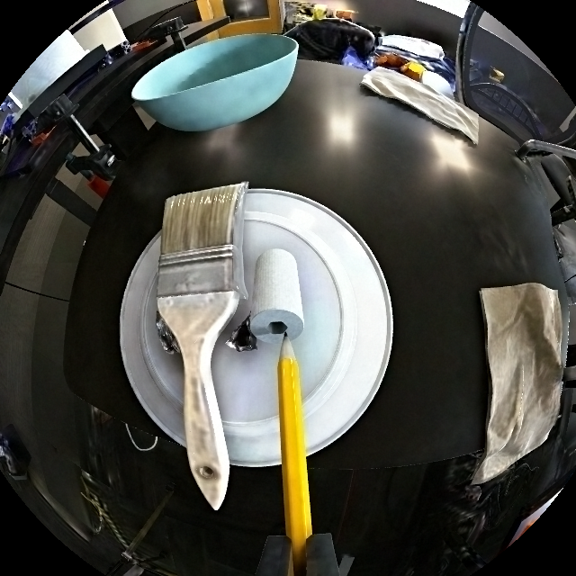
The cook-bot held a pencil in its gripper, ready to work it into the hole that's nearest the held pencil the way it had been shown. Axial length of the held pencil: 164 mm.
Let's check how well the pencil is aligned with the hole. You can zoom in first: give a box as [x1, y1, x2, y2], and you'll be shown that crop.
[230, 310, 330, 410]
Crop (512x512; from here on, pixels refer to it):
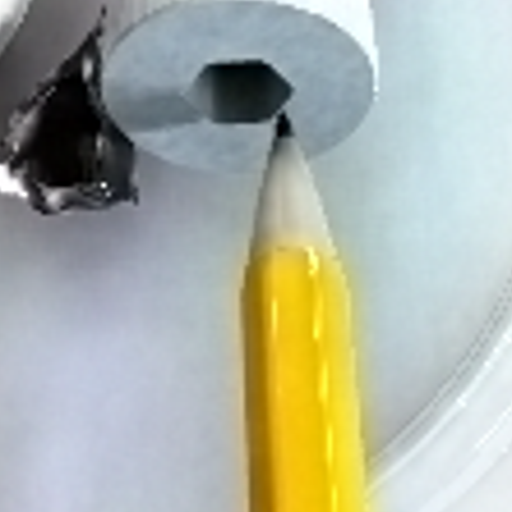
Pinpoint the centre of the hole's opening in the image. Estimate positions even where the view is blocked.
[239, 93]
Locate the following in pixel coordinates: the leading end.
[282, 113]
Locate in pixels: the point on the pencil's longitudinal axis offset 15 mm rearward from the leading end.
[293, 287]
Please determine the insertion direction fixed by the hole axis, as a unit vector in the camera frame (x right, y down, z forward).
[-0.05, -0.65, 0.76]
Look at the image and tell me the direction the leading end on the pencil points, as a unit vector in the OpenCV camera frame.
[-0.06, -0.72, 0.69]
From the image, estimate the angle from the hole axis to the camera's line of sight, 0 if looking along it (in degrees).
50
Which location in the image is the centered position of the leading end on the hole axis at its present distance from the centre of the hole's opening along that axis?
[239, 102]
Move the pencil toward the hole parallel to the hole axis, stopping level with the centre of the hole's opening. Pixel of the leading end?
[282, 104]
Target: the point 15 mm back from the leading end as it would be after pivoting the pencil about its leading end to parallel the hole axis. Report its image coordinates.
[291, 277]
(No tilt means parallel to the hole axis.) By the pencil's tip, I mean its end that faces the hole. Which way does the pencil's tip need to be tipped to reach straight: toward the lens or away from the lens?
Away from the lens, by 6°.
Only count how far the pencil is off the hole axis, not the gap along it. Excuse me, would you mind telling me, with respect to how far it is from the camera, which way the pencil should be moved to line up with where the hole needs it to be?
Nearer the camera
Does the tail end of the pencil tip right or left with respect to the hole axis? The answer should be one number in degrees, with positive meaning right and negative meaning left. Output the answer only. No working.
0
